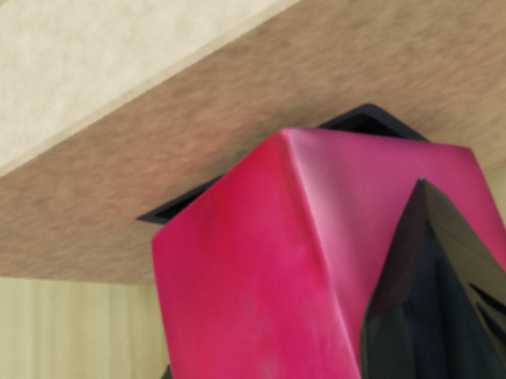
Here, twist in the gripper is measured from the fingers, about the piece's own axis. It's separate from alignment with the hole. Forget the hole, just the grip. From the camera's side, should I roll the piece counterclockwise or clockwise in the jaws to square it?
clockwise
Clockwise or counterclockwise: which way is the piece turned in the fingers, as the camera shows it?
counterclockwise
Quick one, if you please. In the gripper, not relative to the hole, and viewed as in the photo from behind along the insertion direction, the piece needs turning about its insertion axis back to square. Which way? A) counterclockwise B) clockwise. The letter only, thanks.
B
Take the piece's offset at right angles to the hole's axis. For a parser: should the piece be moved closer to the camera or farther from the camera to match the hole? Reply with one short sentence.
It should be moved farther from the camera.
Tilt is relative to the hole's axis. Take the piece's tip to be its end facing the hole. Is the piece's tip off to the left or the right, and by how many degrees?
The right, 2°
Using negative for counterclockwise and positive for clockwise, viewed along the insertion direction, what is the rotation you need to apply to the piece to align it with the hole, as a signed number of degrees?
+22°
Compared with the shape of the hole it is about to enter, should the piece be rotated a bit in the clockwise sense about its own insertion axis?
Yes
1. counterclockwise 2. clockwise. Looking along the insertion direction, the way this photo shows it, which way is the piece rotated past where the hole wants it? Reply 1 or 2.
1
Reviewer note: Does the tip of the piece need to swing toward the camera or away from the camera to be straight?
The tip needs to swing 3° toward the camera.
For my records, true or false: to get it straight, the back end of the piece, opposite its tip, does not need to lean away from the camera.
False
